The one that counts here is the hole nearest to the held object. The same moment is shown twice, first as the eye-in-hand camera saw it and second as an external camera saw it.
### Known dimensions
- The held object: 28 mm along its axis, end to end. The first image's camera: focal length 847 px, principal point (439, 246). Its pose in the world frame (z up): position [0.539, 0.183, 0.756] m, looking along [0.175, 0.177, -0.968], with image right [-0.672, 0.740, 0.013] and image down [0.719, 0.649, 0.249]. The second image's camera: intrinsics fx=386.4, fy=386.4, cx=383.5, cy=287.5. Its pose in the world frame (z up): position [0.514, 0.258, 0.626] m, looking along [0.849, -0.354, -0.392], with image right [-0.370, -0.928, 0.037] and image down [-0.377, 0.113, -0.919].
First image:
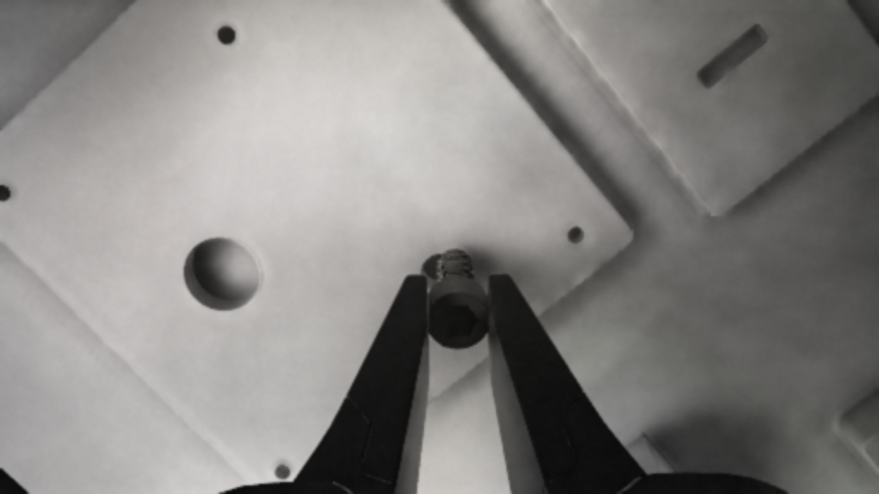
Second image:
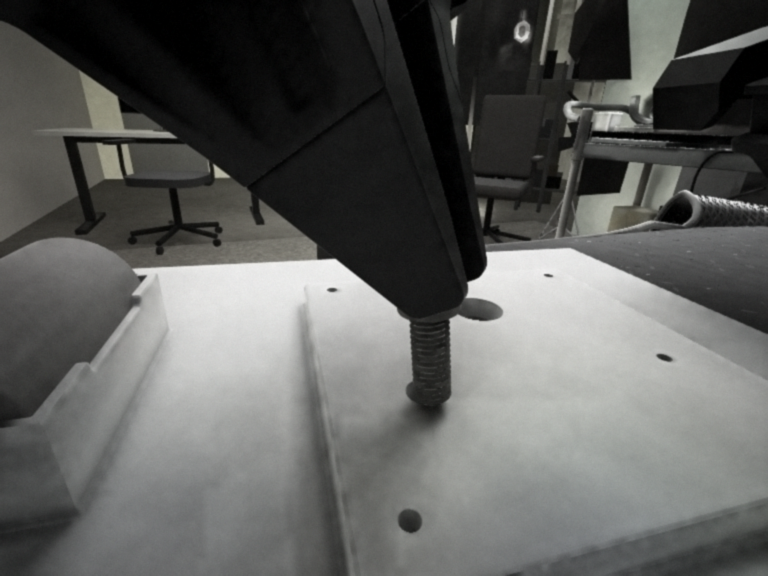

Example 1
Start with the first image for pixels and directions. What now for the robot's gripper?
Tilt the held object's rear end 7.3 degrees closer to the camera, pivoting on its leading end. Shift the held object 3.1 mm left and 2.3 mm farther from the camera. Then guide it straight in.
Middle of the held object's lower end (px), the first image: (453, 264)
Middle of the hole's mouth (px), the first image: (440, 273)
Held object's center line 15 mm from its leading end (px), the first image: (456, 292)
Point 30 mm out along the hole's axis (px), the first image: (443, 316)
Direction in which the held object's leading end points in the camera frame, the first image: [-0.02, -0.37, 0.93]
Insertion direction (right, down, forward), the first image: [-0.01, -0.25, 0.97]
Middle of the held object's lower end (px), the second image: (432, 395)
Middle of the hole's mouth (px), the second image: (425, 391)
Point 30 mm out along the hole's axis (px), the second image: (437, 268)
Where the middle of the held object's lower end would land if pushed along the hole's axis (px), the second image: (431, 402)
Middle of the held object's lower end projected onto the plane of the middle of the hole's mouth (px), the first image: (453, 262)

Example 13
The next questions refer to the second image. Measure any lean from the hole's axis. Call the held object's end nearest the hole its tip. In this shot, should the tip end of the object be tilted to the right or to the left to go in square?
It should be tilted to the left.

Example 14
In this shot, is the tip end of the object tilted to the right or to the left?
It's tilted to the right.
